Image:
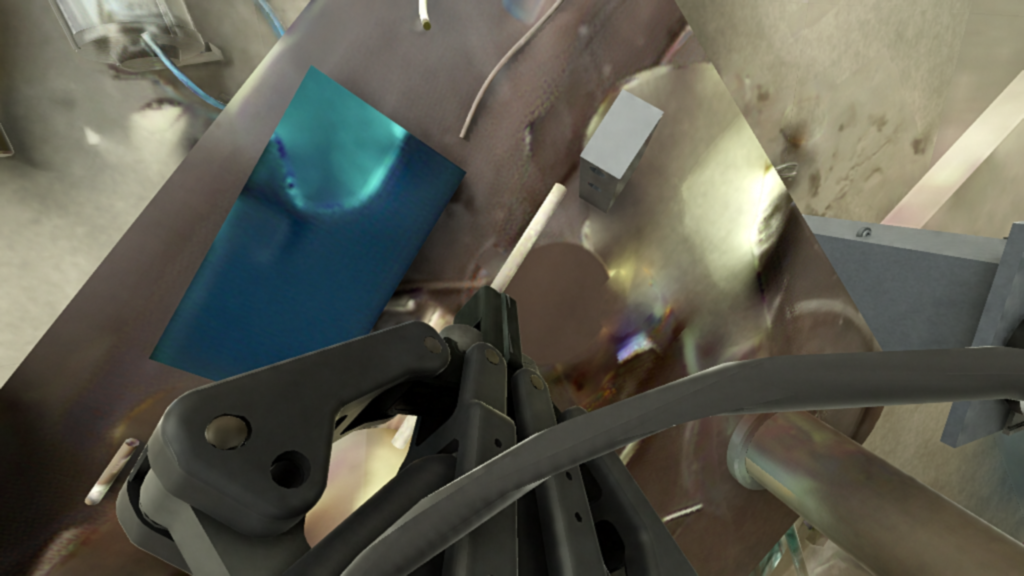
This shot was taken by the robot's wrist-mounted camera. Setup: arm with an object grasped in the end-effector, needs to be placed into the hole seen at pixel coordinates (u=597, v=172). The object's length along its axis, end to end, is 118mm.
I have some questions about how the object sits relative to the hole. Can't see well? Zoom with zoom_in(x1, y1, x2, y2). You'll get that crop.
zoom_in(460, 70, 650, 260)
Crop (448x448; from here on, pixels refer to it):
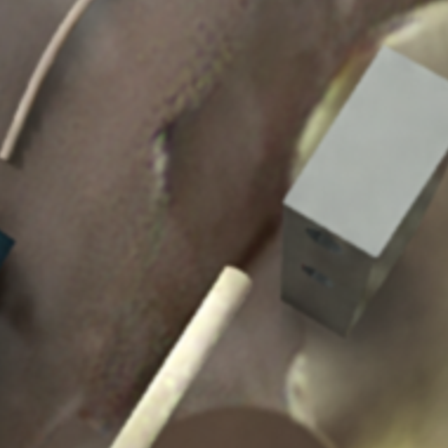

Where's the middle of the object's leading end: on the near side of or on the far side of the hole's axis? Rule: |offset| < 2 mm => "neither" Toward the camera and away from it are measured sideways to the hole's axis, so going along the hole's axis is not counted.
near side

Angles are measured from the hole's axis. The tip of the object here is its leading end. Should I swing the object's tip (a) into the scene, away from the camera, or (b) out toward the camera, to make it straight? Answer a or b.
b

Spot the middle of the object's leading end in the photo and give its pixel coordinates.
(239, 276)

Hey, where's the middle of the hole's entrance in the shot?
(324, 240)

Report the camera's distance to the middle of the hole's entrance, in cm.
17.5 cm

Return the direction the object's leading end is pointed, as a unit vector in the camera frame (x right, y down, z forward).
[0.53, -0.84, 0.07]

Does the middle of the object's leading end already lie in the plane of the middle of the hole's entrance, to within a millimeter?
no

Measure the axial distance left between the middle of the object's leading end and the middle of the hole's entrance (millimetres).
14.0 mm

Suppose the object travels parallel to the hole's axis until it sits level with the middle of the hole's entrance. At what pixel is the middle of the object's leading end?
(285, 205)

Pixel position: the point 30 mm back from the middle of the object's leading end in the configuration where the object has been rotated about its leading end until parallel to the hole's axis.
(142, 426)

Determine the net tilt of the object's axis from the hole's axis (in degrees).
9 deg
